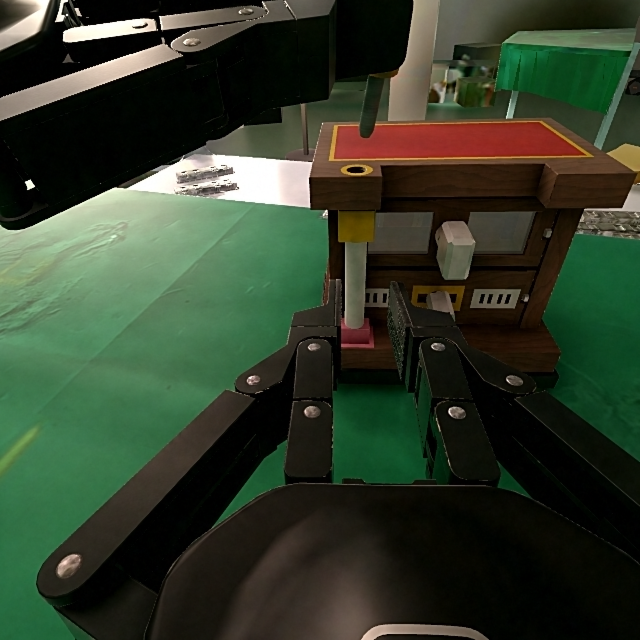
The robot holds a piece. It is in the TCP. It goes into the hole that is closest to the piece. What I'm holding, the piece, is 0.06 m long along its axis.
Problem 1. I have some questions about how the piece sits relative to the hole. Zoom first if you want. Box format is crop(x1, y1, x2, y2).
crop(300, 80, 440, 220)
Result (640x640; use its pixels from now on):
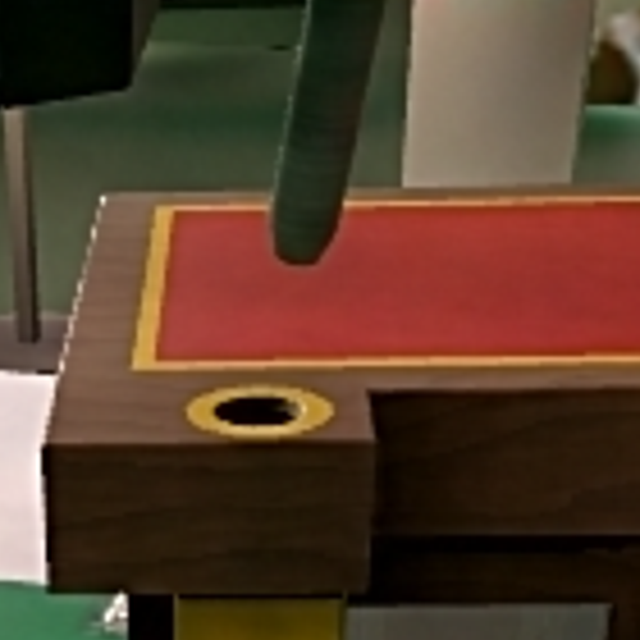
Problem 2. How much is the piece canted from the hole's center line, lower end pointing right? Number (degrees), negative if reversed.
-9
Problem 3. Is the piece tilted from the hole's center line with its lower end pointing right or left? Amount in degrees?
left, 9°
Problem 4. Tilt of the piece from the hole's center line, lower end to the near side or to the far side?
far side
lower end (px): (296, 256)
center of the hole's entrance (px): (259, 410)
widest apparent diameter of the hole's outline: 81 px
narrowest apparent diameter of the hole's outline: 27 px
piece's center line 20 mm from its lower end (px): (345, 8)
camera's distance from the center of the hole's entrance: 17.8 cm
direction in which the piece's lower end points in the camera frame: [-0.10, 0.60, 0.80]
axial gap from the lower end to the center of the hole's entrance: 12 mm
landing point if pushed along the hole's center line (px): (292, 403)
